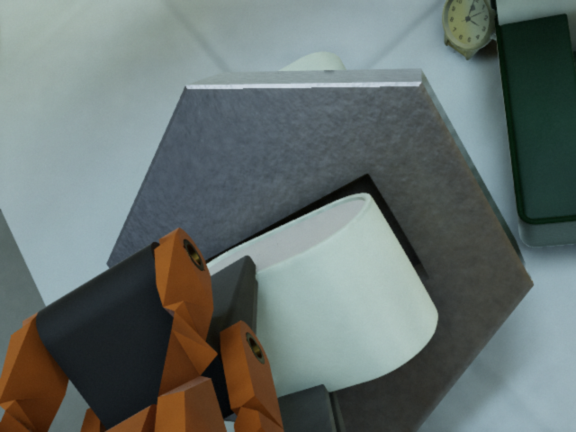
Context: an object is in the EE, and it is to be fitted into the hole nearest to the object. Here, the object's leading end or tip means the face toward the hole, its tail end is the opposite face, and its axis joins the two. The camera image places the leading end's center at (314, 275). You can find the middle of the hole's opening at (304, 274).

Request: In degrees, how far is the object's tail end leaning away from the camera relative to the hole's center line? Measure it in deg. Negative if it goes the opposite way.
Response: 8
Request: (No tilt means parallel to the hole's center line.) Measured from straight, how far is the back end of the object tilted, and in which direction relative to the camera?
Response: 8°, away from the camera
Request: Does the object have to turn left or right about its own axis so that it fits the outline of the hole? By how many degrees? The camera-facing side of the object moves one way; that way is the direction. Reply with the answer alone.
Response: left, 1°
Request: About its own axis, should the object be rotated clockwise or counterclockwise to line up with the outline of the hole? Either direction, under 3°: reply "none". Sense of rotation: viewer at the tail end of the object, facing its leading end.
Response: none
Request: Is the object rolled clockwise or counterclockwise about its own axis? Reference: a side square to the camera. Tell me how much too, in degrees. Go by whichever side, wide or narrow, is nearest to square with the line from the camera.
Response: clockwise, 33°
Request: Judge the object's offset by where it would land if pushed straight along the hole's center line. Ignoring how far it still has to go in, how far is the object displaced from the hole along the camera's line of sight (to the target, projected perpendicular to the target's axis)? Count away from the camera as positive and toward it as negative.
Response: -5 mm
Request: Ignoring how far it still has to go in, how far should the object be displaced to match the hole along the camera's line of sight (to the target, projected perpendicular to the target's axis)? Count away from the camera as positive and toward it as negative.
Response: +5 mm
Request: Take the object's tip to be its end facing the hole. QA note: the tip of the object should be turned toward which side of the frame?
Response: Left
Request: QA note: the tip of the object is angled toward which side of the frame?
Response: Right
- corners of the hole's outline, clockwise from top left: (187, 269), (368, 172), (431, 279), (249, 361)
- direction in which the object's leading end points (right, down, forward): [0.32, -0.40, 0.86]
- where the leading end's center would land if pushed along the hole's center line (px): (318, 265)
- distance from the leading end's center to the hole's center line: 6 mm
